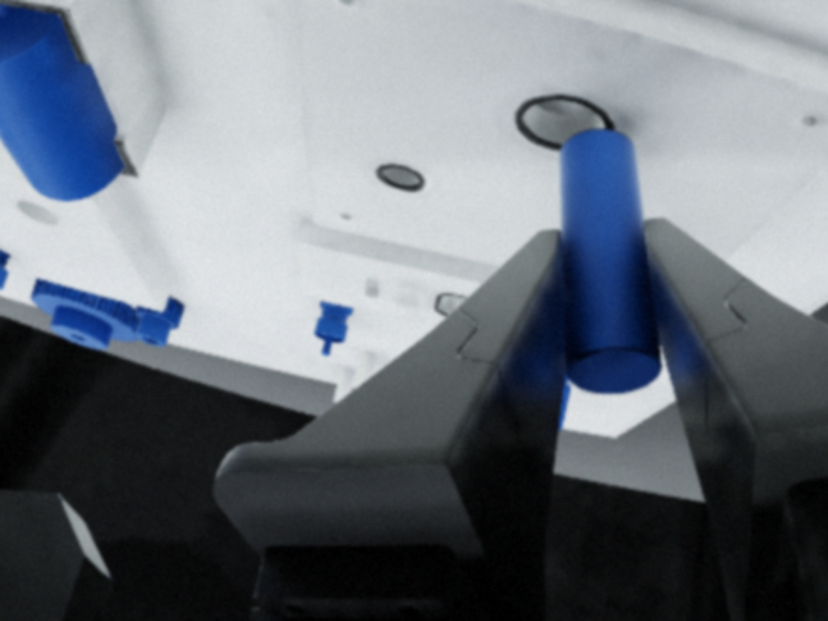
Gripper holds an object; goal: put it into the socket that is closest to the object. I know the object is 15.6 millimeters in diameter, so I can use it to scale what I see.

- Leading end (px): (597, 154)
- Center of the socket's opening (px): (563, 125)
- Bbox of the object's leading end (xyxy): [558, 126, 636, 181]
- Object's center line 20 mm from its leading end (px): (603, 233)
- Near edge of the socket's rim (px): (566, 100)
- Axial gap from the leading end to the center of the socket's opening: 7.0 mm
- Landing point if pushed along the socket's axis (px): (601, 126)
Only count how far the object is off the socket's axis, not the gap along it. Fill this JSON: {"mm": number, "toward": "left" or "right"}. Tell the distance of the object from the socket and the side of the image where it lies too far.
{"mm": 7.6, "toward": "right"}
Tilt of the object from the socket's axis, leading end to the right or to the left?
Left
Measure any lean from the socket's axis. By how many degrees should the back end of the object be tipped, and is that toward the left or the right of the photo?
8°, toward the left.
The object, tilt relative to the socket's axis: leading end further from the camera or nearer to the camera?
Further
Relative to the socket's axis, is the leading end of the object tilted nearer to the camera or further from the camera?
Further
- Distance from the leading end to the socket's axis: 7.8 mm
